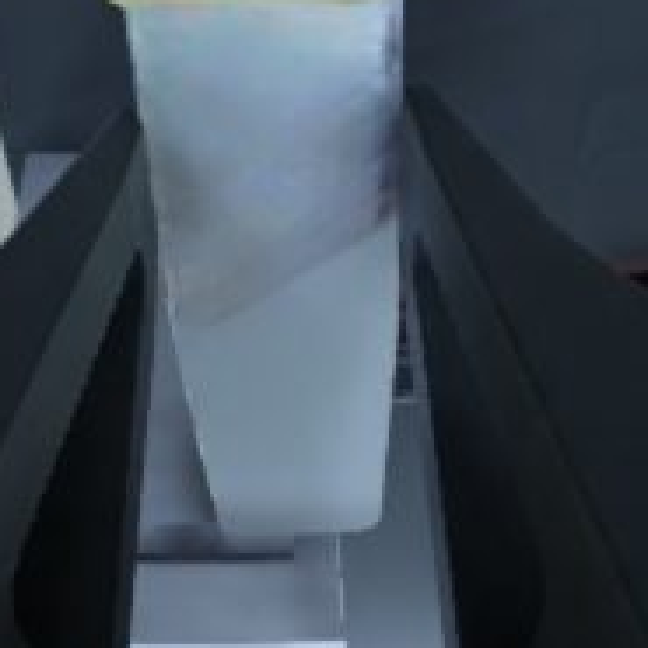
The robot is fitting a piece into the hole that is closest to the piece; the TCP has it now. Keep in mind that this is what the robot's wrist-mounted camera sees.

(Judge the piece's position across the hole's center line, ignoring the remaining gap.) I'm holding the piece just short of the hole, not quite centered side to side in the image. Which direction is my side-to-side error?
Rightward.
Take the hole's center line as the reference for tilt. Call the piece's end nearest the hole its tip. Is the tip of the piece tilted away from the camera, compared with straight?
No
